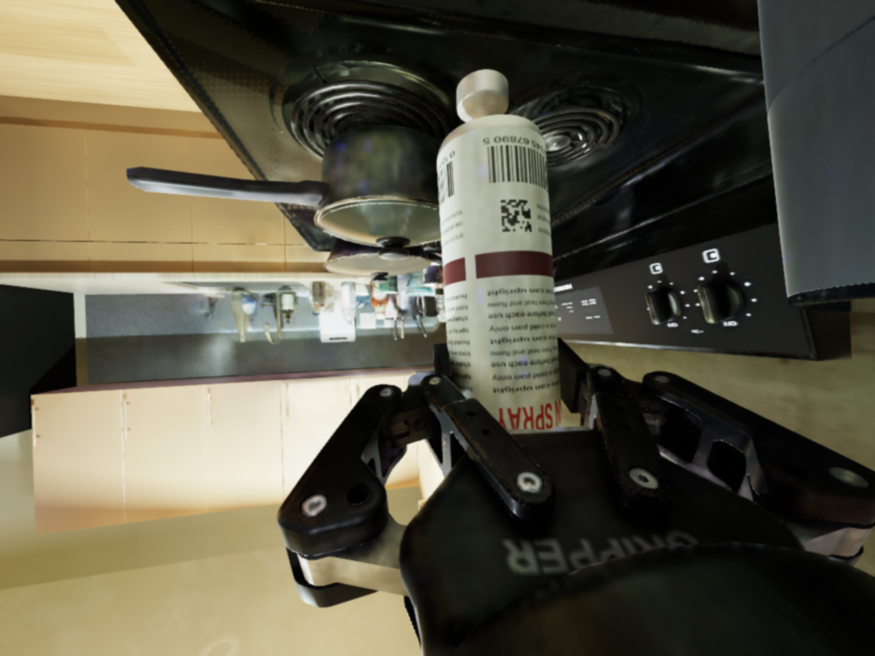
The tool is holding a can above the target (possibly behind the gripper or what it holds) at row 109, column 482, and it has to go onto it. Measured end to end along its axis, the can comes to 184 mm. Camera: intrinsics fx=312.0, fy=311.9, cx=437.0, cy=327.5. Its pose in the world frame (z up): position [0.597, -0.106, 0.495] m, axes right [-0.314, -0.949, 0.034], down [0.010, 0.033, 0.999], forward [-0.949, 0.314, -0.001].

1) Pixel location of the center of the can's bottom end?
[489, 147]
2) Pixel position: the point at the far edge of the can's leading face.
[489, 172]
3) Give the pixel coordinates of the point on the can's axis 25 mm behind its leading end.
[491, 197]
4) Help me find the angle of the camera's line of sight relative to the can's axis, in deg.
60 degrees
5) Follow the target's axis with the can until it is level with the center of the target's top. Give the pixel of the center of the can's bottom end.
[487, 106]
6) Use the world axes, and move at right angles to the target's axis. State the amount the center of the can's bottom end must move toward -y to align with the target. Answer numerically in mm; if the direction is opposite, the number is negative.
-3
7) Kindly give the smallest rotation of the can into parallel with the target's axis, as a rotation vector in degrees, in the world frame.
[-1, 0, 0]
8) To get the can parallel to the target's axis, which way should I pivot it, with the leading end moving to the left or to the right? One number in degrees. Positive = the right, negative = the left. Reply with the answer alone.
+1
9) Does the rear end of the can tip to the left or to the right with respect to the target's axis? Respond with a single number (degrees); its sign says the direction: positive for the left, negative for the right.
-1
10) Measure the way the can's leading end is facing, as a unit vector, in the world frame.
[0.00, 0.02, -1.00]
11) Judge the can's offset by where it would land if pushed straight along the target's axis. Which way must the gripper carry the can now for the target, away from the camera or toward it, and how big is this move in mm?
Away from the camera, 2 mm.
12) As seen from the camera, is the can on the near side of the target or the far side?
near
